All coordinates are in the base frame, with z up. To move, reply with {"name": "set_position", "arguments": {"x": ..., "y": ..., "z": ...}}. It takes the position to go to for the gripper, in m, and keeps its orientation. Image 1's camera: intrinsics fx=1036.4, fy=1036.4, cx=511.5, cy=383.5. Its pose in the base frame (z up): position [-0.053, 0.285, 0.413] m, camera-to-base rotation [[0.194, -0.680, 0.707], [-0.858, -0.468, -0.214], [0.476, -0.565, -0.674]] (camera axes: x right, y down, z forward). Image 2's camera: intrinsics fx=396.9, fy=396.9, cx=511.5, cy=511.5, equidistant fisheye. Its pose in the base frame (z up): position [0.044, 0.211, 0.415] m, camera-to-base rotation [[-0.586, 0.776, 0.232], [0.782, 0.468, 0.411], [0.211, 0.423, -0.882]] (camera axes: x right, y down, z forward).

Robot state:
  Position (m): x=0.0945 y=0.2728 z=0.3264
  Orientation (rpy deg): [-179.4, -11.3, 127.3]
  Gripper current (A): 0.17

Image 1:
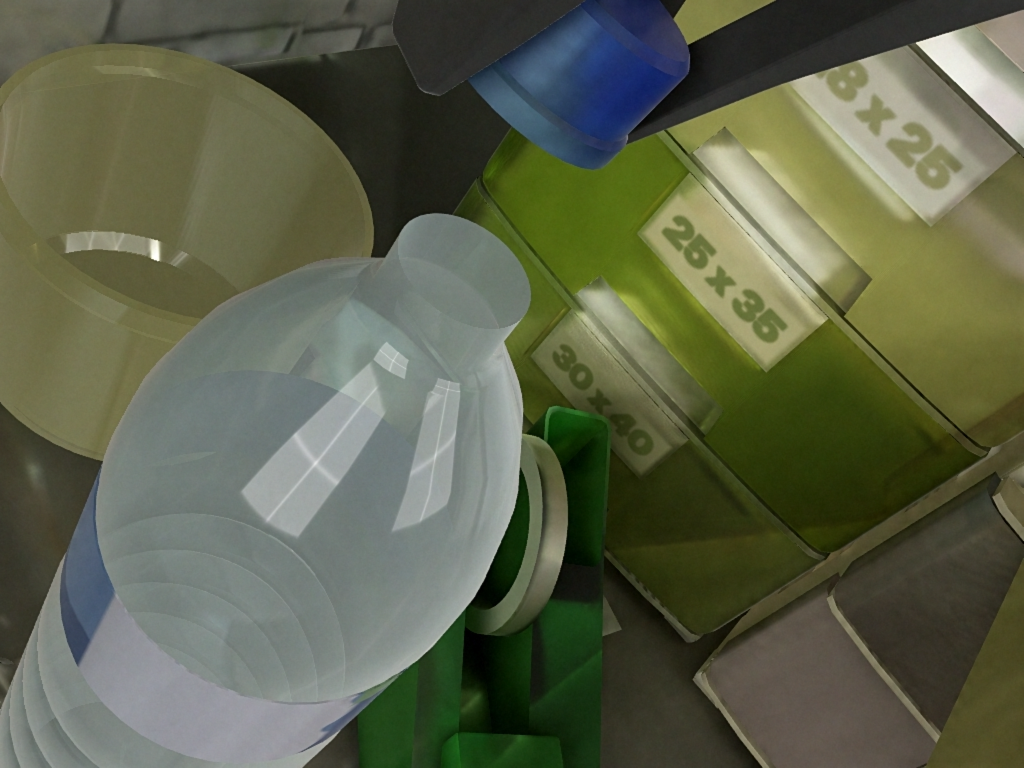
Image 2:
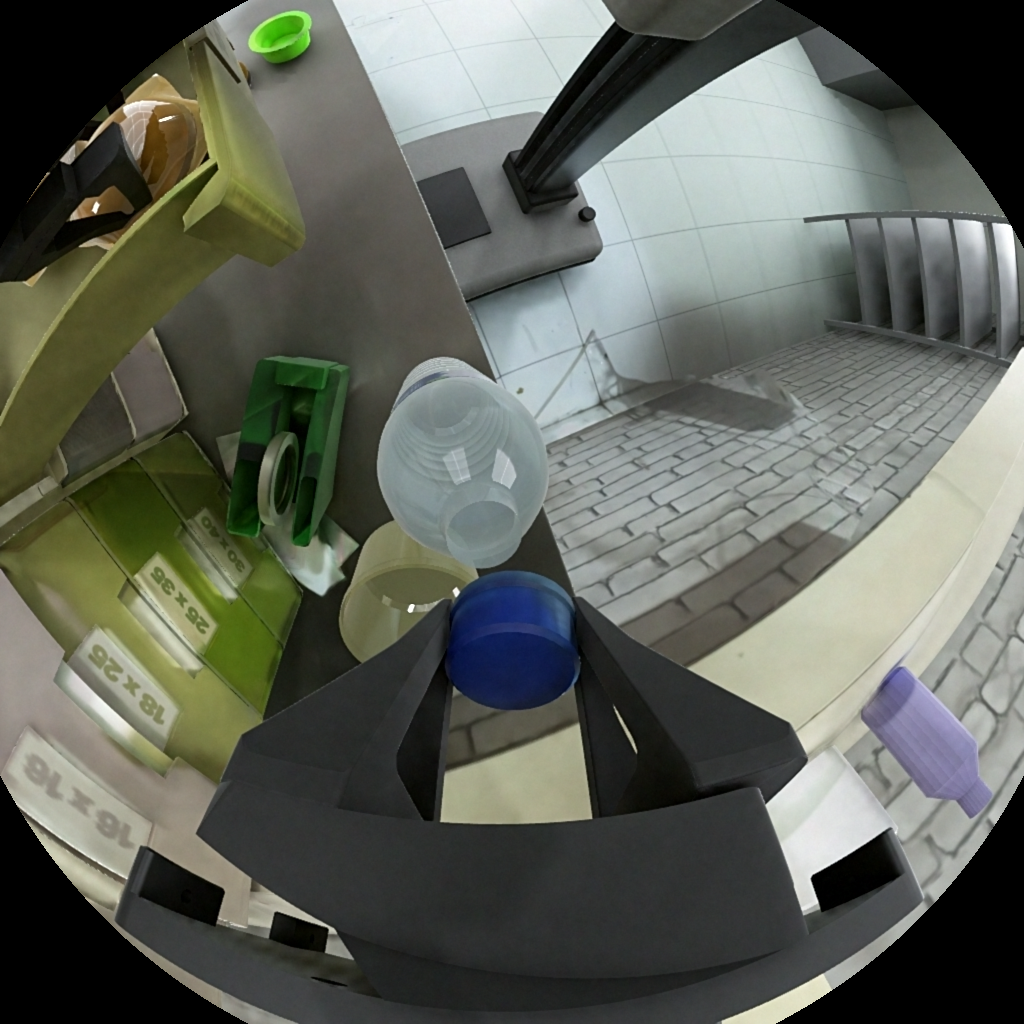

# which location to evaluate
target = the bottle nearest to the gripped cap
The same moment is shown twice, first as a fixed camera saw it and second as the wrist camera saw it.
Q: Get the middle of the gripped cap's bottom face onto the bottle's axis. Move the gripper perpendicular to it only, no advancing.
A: {"name": "set_position", "arguments": {"x": 0.0883, "y": 0.2650, "z": 0.3264}}

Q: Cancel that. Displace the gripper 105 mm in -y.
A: {"name": "set_position", "arguments": {"x": 0.0945, "y": 0.1678, "z": 0.3264}}
